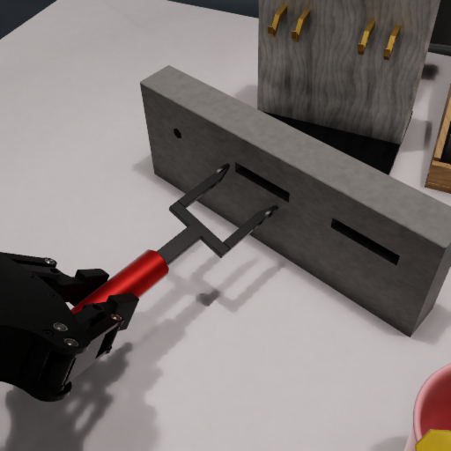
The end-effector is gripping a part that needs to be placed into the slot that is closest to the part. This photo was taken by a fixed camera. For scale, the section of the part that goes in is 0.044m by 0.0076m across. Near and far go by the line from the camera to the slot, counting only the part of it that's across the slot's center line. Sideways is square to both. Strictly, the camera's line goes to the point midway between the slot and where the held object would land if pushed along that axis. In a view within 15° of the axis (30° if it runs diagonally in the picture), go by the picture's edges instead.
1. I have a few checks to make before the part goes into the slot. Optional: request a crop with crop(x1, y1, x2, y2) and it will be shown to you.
crop(90, 140, 320, 370)
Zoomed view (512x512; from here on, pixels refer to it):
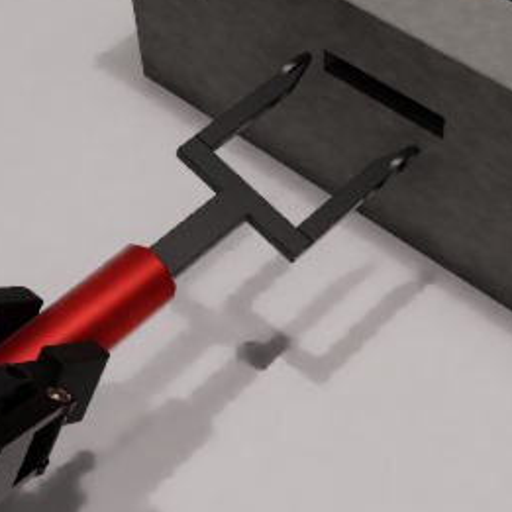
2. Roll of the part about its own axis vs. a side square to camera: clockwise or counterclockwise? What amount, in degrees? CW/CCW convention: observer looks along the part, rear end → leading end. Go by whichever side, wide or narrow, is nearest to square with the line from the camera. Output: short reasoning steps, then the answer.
Across its leading end, its midline runs from x=306, y=53 to x=419, y=151
Square to the camera, that would run from x=314, y=41 to x=410, y=161
So it's rolled about 18° counterclockwise
Answer: counterclockwise, 18°
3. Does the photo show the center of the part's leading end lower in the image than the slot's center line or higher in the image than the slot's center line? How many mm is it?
higher, 1.6 mm
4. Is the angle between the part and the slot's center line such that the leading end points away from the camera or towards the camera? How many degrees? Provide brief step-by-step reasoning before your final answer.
If it were straight, the part would be seen about 56° from end-on
It's seen about 55° from end-on
Its rear end leans 56 - 55 = 1° towards the camera, so its leading end points away from the camera
Answer: away, 1°
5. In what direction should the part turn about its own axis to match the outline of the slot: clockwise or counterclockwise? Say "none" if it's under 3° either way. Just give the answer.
counterclockwise
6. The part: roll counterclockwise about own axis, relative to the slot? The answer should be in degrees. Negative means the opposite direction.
-16
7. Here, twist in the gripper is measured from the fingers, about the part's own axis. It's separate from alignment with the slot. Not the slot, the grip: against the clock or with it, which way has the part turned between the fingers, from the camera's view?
with
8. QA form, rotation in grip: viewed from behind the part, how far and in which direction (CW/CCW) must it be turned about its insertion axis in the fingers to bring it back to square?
17° CCW
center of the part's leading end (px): x=362, y=102
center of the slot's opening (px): x=382, y=93
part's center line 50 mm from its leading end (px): x=241, y=199
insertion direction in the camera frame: [0.67, -0.56, 0.49]
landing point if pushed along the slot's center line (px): x=377, y=90
